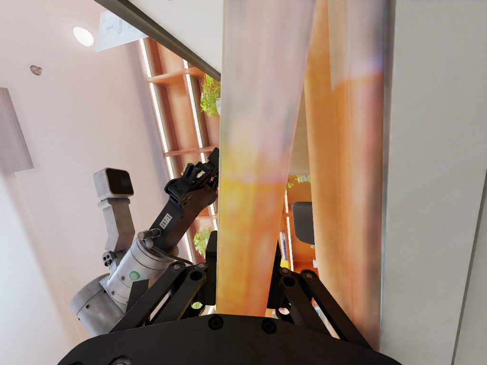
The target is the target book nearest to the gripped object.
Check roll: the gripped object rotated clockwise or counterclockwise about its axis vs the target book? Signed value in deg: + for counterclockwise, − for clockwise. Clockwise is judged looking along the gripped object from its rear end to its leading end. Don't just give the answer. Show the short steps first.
Across its leading end, its midline runs from (248, 300) to (279, 14)
Matched to the target book, that would run from (248, 316) to (275, 26)
So it's rolled about 8° clockwise
Answer: -8
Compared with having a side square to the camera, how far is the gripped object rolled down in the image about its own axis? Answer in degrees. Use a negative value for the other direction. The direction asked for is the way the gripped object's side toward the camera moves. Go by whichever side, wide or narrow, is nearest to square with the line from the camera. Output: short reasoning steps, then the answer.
Across its leading end, its midline runs from (248, 300) to (279, 14)
Square to the camera, that would run from (249, 353) to (267, 56)
So it's rolled about 26° down in the image
Answer: 26
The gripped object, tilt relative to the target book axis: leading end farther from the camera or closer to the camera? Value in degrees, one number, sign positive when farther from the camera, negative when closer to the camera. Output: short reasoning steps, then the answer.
If it were straight, the gripped object would be seen about 100° from end-on
It's seen about 84° from end-on
Its rear end leans 100 - 84 = 16° closer to the camera, so its leading end points farther from the camera
Answer: 16
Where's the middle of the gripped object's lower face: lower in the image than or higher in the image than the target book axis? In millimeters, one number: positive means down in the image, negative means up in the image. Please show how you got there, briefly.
Leading end at (259, 197), target book at (319, 182)
Gap along the axis ≈ 40.6 mm
Pushed straight on, it lands at (319, 193)
Its miss has a component of 11.4 px down in the image
Scale that way ≈ 1.52 px/mm
Offset = 11.4 / 1.52 = 7.5 mm
Answer: 7.5
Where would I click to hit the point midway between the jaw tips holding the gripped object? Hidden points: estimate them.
(242, 249)
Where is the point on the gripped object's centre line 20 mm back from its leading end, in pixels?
(231, 195)
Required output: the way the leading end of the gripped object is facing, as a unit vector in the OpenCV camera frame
[1.00, 0.07, 0.01]
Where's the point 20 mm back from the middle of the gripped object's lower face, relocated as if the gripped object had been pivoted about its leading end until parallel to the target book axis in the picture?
(232, 199)
